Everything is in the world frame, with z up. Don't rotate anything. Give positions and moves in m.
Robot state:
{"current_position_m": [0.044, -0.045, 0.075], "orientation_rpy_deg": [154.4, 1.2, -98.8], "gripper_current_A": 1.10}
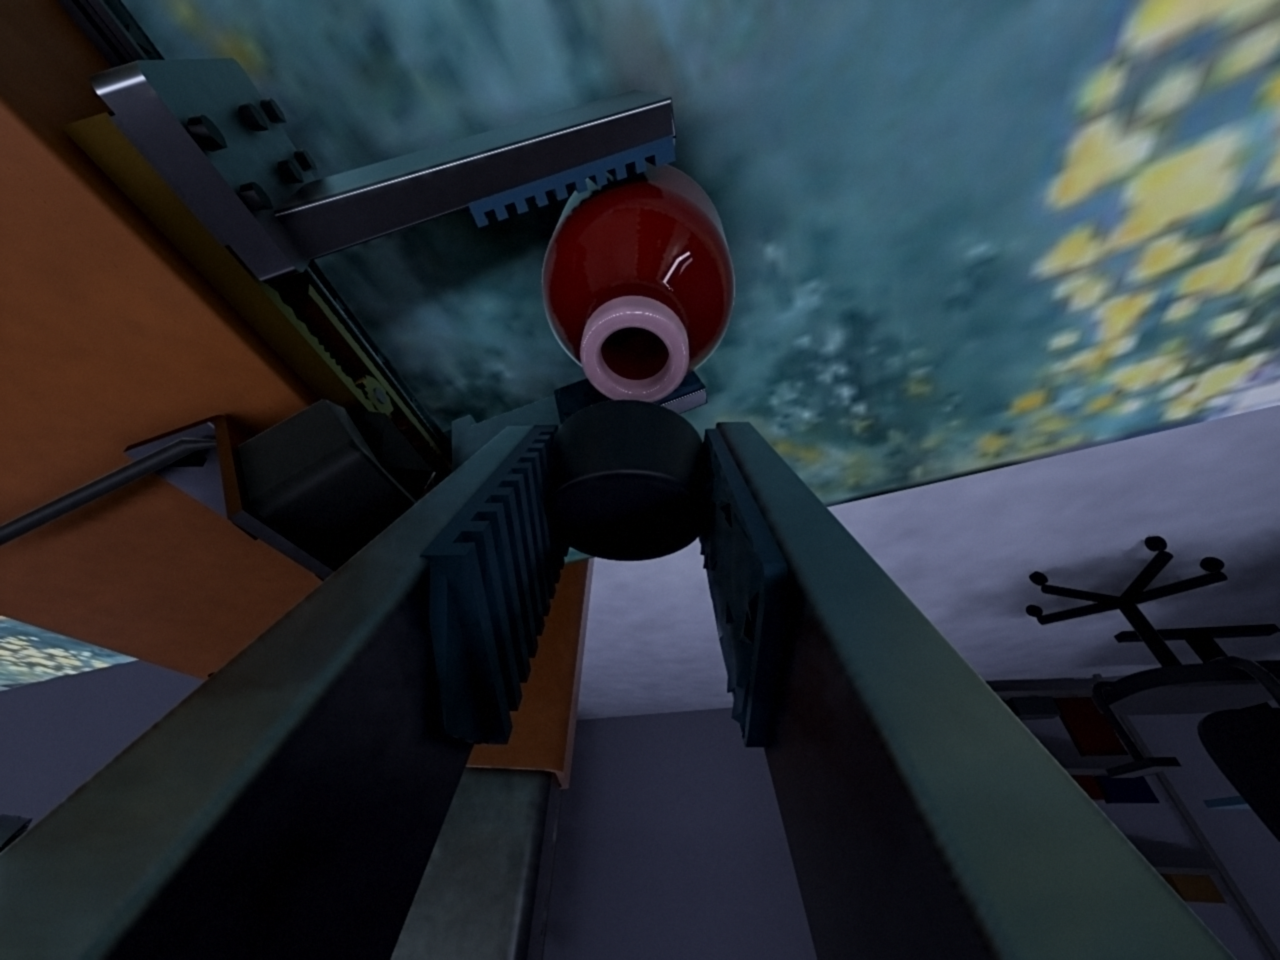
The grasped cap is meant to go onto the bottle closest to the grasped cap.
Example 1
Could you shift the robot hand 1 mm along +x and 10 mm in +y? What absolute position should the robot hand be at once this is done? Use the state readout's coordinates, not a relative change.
[0.045, -0.035, 0.075]

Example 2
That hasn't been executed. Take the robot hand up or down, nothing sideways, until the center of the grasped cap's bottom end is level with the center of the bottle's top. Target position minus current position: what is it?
[0.000, 0.000, -0.022]
